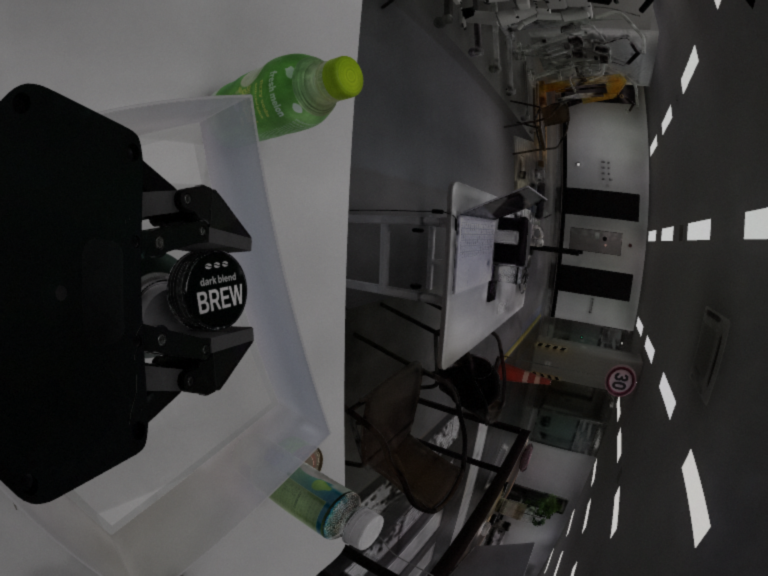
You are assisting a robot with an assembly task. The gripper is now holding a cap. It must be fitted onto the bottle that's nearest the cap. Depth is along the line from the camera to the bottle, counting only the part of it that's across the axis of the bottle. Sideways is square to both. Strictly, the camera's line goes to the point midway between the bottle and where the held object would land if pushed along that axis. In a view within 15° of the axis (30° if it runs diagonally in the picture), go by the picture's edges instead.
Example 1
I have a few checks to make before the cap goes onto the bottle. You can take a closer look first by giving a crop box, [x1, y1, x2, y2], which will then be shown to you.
[100, 160, 290, 350]
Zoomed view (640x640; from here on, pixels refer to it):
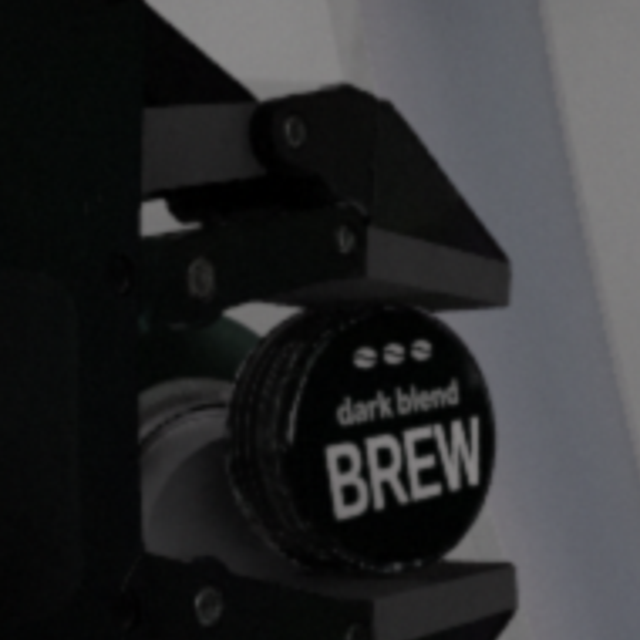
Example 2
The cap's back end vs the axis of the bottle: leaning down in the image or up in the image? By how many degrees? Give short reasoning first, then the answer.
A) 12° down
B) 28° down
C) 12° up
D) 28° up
Leading end at (332, 439)
10 mm back along its center line: (368, 438)
If it were straight, that would be at (361, 450)
The difference has a component of 14.0 px up in the image
At about 7.15 px/mm, that's 14.0 / 7.15 = 2.0 mm
Its back end leans asin(2.0 / 10) = 12° that way, so its leading end points down in the image
So: C
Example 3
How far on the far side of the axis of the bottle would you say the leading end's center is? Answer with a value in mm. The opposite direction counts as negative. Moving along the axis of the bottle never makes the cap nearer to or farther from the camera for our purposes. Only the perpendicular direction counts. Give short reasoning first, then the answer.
Leading end at (332, 439), bottle at (248, 545)
Gap along the axis ≈ 7.6 mm
Pushed straight on, it lands at (311, 432)
Its miss has a component of 13.0 px away from the camera
Scale that way ≈ 5.84 px/mm
Offset = 13.0 / 5.84 = 2.2 mm
So: +2.2
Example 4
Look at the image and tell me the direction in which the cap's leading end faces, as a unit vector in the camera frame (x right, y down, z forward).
[-0.89, 0.02, 0.46]
